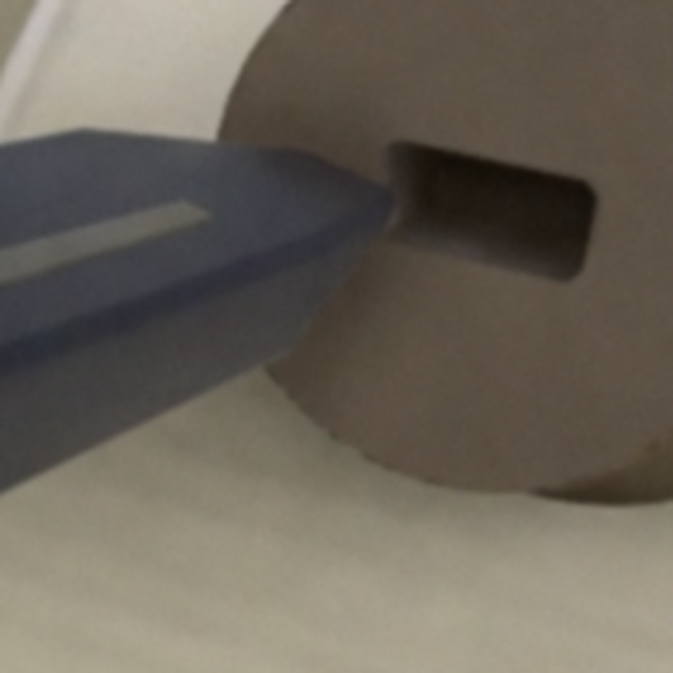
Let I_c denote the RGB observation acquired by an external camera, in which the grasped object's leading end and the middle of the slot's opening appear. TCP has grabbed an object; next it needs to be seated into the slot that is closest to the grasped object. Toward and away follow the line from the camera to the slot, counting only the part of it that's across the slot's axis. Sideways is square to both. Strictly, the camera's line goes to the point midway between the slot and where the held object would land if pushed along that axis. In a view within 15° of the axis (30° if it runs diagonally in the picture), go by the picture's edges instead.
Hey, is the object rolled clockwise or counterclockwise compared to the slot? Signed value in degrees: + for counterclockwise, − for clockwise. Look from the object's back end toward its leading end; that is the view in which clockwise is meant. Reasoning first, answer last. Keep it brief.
Across its leading end, its midline runs from [335, 210] to [352, 165]
Matched to the slot, that would run from [339, 212] to [348, 164]
So it's rolled about 10° clockwise
So: -10
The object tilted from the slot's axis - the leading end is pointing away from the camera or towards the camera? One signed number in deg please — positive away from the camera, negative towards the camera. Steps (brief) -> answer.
Leading end at [344, 188]
30 mm back along its center line: [149, 252]
If it were straight, that would be at [193, 248]
The difference has a component of 42.4 px away from the camera
At about 15.31 px/mm, that's 42.4 / 15.31 = 2.8 mm
Its back end leans asin(2.8 / 30) = 5° that way, so its leading end points towards the camera
So: -5
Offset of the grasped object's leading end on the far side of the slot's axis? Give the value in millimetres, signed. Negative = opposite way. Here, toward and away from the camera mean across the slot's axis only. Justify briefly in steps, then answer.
Leading end at [344, 188], slot at [481, 210]
Gap along the axis ≈ 2.1 mm
Pushed straight in, it lands at [353, 184]
Its miss has a component of 106.6 px away from the camera
Scale that way ≈ 13.92 px/mm
Offset = 106.6 / 13.92 = 7.7 mm
So: 7.7
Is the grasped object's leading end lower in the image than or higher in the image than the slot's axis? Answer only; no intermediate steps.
Higher
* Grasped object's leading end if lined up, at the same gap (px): [473, 214]
